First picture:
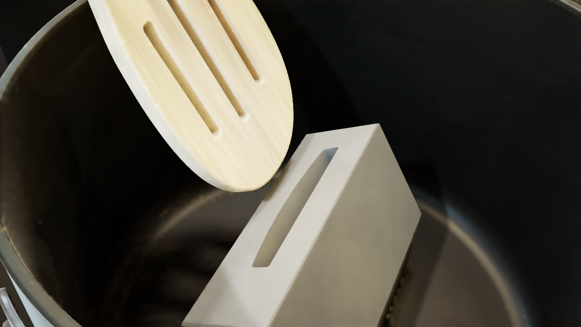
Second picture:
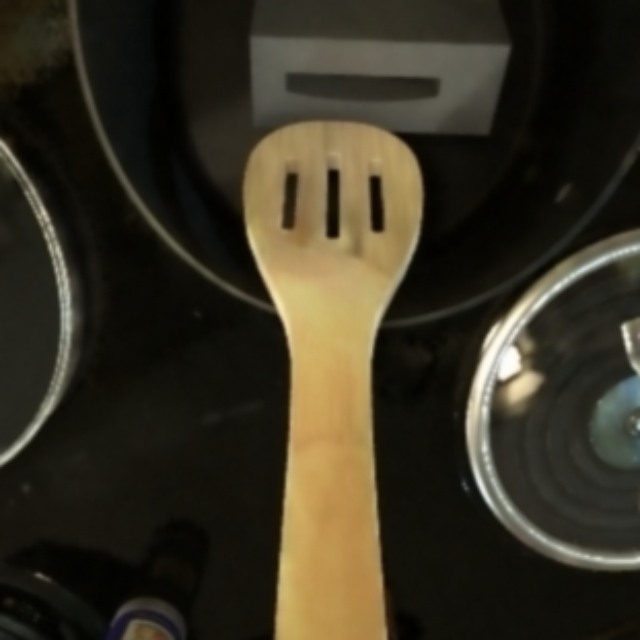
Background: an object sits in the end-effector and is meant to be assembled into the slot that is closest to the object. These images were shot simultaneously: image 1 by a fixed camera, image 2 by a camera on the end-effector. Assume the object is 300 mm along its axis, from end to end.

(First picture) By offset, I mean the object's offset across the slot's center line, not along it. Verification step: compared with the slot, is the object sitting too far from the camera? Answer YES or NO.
YES
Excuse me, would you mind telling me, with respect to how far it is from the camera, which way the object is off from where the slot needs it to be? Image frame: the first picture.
Too far from the camera
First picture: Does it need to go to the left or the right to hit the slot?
right
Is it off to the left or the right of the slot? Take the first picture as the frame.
left
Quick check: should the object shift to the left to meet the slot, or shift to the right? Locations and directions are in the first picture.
It should shift to the right.
